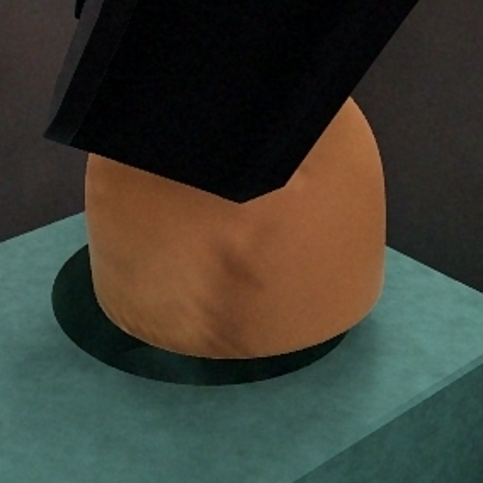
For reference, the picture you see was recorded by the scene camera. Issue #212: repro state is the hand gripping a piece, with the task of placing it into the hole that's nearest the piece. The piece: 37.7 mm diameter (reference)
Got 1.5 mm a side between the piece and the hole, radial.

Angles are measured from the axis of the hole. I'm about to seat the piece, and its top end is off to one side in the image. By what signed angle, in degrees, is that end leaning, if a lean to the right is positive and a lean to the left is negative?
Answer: -4.1°
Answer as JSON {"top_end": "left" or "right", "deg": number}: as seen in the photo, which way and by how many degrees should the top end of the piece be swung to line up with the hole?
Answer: {"top_end": "right", "deg": 4.1}
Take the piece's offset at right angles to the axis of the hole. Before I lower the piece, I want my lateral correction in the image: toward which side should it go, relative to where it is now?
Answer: The left.
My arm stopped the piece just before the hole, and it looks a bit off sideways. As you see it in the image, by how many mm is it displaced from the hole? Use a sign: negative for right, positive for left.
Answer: -4.4 mm
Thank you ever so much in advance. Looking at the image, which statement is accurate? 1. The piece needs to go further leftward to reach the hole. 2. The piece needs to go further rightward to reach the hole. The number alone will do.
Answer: 1
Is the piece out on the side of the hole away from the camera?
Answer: No
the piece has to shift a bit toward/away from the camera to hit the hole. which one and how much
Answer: away, 2.7 mm
